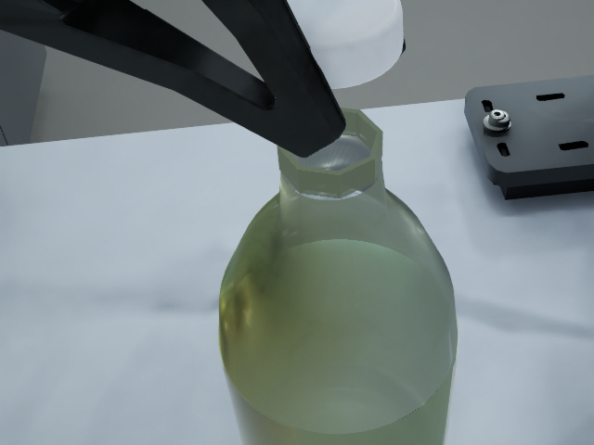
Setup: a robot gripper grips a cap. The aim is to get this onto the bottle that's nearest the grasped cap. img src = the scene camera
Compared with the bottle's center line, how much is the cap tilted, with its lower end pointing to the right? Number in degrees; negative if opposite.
3
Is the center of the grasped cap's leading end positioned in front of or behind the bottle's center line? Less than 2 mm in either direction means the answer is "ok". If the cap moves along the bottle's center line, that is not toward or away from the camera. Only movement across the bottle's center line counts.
behind
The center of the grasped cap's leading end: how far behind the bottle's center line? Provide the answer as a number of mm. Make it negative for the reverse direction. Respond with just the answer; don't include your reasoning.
7
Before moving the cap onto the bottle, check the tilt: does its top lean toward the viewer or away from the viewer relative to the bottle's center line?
away
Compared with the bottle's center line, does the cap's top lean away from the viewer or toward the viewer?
away
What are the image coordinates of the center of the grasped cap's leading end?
(335, 51)
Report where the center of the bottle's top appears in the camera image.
(330, 138)
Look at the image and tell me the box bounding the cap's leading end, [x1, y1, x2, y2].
[268, 15, 403, 92]
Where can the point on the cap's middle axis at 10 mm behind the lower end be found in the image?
(331, 14)
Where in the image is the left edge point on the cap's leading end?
(268, 57)
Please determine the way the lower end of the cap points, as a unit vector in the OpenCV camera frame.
[0.11, 0.70, 0.70]
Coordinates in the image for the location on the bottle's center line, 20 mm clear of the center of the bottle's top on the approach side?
(327, 72)
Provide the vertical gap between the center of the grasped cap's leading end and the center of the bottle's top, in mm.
20 mm
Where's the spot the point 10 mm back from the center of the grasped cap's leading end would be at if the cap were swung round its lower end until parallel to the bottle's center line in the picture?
(334, 14)
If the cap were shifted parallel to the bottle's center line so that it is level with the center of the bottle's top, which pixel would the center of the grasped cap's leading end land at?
(337, 118)
